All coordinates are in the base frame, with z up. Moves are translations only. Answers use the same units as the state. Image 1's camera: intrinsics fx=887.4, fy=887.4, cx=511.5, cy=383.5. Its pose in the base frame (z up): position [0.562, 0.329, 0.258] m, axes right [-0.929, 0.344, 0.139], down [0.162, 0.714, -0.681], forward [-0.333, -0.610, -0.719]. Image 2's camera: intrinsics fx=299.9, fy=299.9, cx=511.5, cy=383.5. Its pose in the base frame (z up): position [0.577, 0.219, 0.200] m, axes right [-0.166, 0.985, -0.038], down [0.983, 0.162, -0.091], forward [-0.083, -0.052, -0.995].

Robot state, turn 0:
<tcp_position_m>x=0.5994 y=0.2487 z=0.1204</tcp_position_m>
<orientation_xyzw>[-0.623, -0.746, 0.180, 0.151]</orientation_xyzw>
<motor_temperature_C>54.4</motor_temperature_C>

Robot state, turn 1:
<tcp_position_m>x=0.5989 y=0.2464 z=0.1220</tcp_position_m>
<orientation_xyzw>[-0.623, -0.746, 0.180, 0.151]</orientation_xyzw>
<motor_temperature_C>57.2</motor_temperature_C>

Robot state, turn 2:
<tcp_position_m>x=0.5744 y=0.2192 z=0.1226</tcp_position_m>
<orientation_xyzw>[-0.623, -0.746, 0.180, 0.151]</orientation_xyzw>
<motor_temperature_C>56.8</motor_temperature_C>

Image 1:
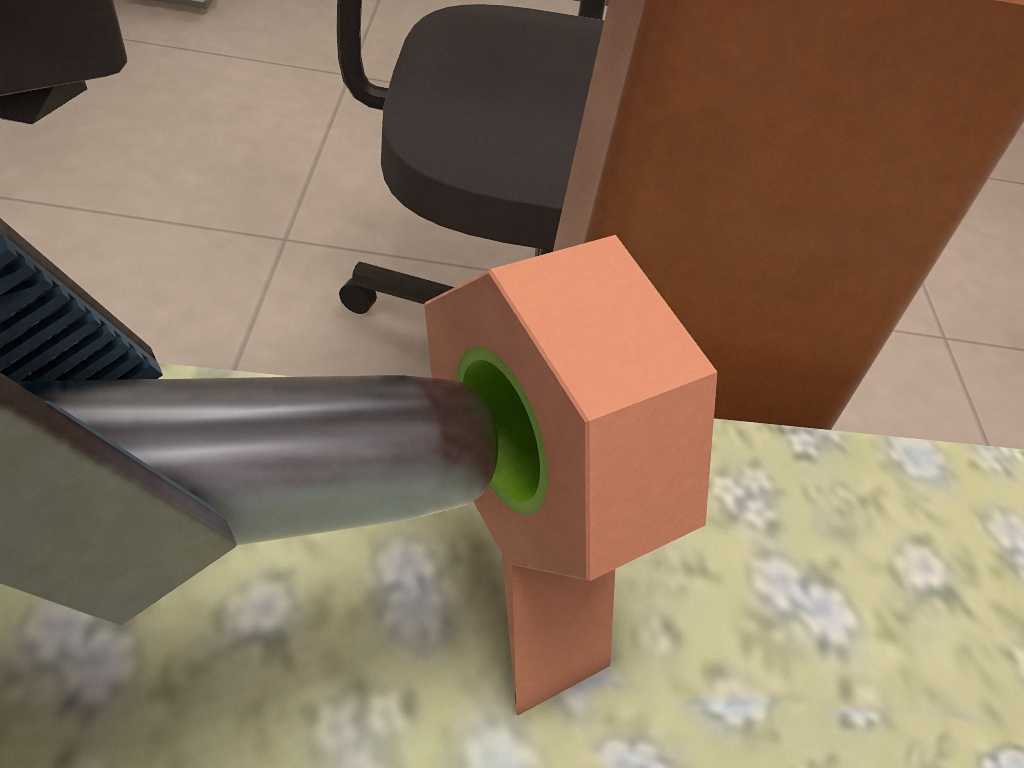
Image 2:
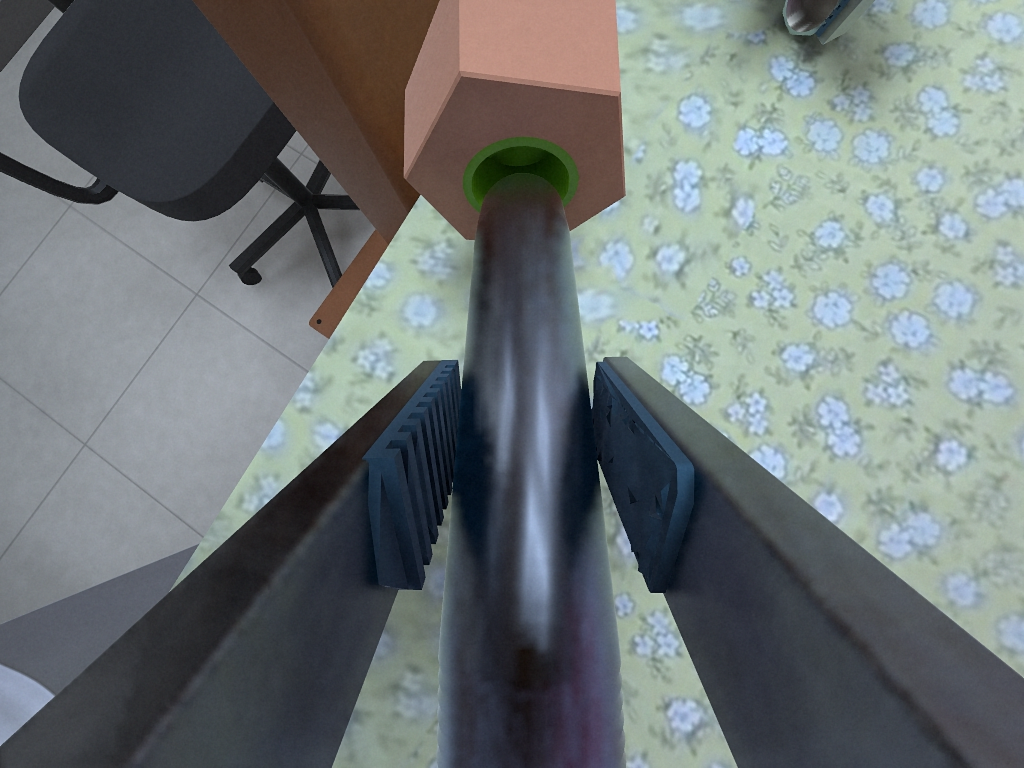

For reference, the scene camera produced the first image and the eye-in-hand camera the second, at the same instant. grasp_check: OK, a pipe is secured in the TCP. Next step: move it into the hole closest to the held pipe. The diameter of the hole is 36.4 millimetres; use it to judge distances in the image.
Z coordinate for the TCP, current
0.1226 m
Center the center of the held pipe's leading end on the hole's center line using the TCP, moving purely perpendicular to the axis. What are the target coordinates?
x=0.5745 y=0.2189 z=0.1207
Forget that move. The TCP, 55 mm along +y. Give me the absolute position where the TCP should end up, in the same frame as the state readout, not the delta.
x=0.5744 y=0.2742 z=0.1226
